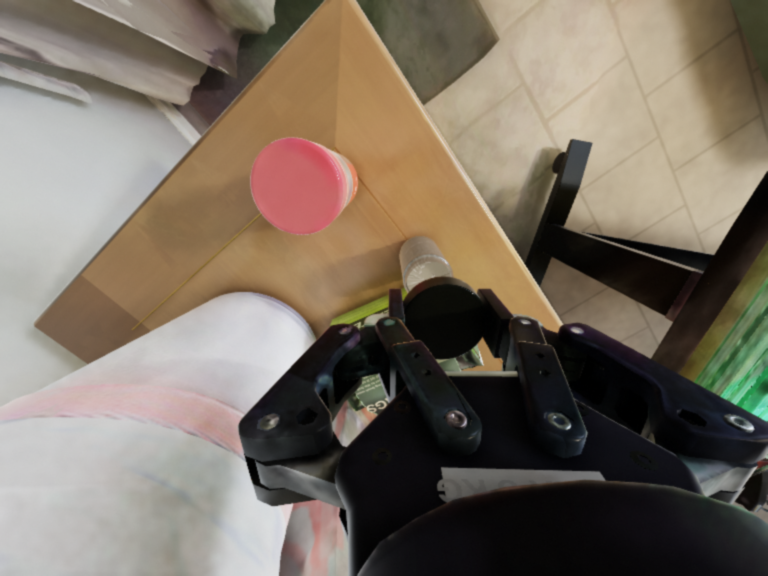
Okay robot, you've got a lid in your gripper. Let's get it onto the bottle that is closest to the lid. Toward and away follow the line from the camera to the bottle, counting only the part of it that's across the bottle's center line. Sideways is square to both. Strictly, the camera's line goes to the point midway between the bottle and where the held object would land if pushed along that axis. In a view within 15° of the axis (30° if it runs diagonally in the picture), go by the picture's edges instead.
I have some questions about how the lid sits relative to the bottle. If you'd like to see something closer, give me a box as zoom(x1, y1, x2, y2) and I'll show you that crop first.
zoom(310, 210, 480, 380)
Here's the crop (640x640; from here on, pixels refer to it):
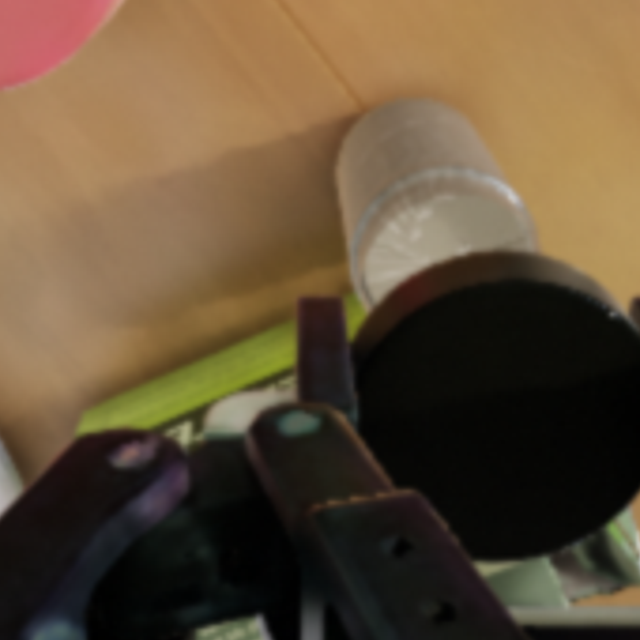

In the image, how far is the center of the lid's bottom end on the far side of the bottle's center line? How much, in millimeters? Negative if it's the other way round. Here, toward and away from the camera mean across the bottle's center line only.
-13

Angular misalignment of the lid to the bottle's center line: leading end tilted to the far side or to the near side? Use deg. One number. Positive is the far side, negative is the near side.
0
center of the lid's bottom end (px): (490, 391)
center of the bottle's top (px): (446, 263)
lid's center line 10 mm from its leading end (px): (502, 424)
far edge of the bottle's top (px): (472, 333)
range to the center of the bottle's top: 24.8 cm
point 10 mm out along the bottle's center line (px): (452, 280)
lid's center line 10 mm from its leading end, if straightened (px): (503, 424)
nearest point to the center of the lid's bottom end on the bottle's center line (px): (519, 458)
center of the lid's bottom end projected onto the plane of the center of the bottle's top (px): (425, 214)
